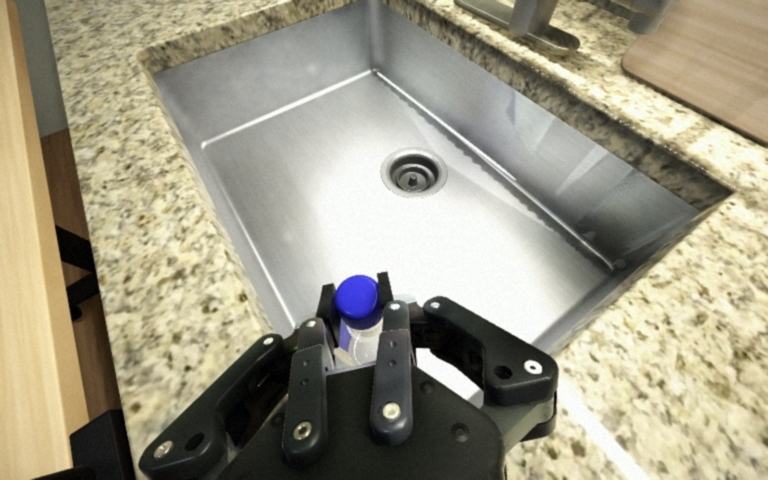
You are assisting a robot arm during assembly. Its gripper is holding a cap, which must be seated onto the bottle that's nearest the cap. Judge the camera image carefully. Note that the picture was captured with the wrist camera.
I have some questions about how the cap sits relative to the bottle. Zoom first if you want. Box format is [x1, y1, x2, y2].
[310, 260, 410, 360]
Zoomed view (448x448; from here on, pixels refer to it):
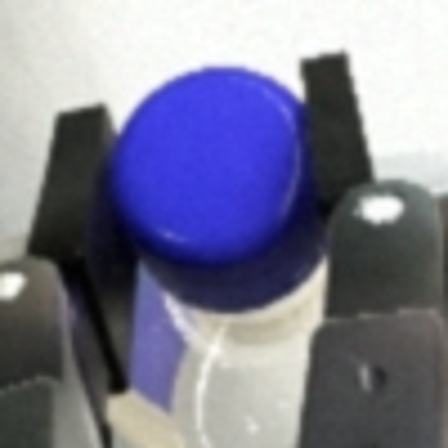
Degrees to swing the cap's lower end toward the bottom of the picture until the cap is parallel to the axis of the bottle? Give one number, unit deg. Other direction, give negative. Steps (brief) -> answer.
Lower end at (236, 211)
10 mm back along its center line: (224, 183)
If it were straight, that would be at (229, 192)
The difference has a component of 9.1 px toward the top of the picture
At about 7.19 px/mm, that's 9.1 / 7.19 = 1.3 mm
Its tail end leans asin(1.3 / 10) = 7° that way, so its lower end points toward the bottom of the picture
Answer: -7
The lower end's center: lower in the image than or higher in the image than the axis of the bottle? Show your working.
Lower end at (236, 211), bottle at (249, 235)
Gap along the axis ≈ 7.7 mm
Pushed straight on, it lands at (241, 224)
Its miss has a component of 11.8 px toward the top of the picture
Scale that way ≈ 6.72 px/mm
Offset = 11.8 / 6.72 = 1.8 mm
Answer: higher
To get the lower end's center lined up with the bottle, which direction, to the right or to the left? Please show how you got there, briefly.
Lower end at (236, 211), bottle at (249, 235)
Gap along the axis ≈ 7.7 mm
Pushed straight on, it lands at (241, 224)
Its miss has a component of 7.7 px to the left
Scale that way ≈ 6.68 px/mm
Offset = 7.7 / 6.68 = 1.2 mm
Answer: right
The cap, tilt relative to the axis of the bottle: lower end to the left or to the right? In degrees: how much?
4° right
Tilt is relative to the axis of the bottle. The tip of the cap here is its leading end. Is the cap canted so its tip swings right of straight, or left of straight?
Right
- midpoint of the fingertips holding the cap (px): (223, 140)
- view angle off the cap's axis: 24°
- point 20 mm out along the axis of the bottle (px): (235, 200)
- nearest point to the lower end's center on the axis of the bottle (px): (244, 223)
